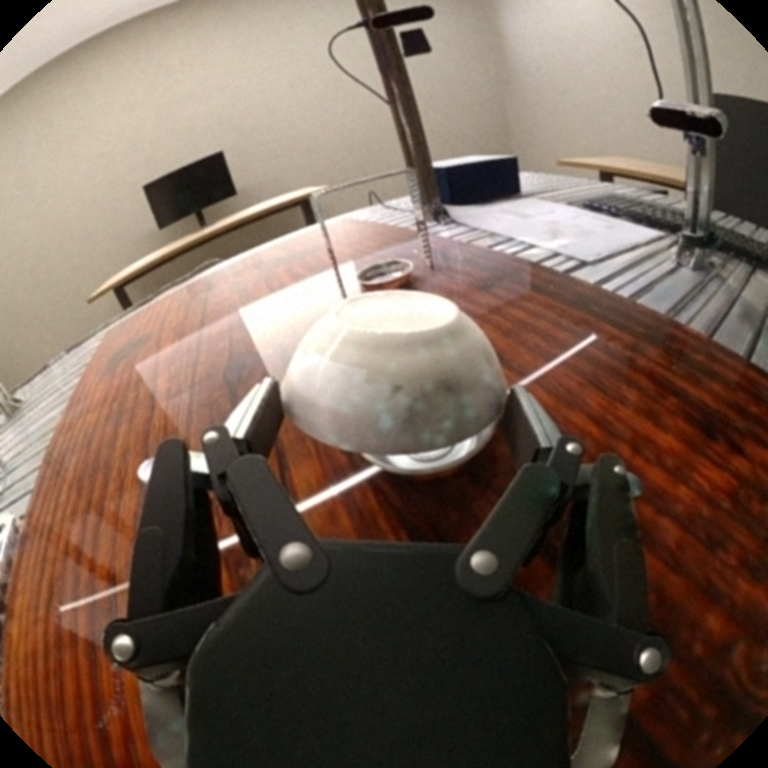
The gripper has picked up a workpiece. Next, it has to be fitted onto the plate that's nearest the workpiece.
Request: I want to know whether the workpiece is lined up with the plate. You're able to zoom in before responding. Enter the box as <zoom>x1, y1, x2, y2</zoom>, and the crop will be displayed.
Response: <zoom>200, 220, 540, 560</zoom>
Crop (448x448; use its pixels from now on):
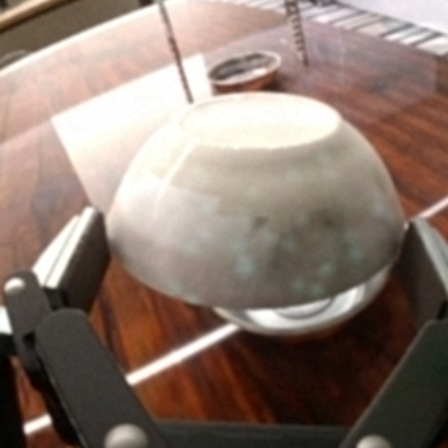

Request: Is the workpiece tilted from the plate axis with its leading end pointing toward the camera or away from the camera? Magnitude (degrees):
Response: Toward, 7°

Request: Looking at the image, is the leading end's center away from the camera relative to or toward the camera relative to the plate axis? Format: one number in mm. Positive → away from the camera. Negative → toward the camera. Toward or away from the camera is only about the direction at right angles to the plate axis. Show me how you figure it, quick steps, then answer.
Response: Leading end at (257, 207), plate at (293, 252)
Gap along the axis ≈ 29.3 mm
Pushed straight on, it lands at (272, 268)
Its miss has a component of 11.0 px toward the camera
Scale that way ≈ 1.84 px/mm
Offset = 11.0 / 1.84 = 6.0 mm
Answer: -6.0
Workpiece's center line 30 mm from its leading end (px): (257, 123)
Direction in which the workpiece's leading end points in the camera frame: [0.01, 0.85, 0.52]
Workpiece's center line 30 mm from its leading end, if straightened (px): (237, 130)
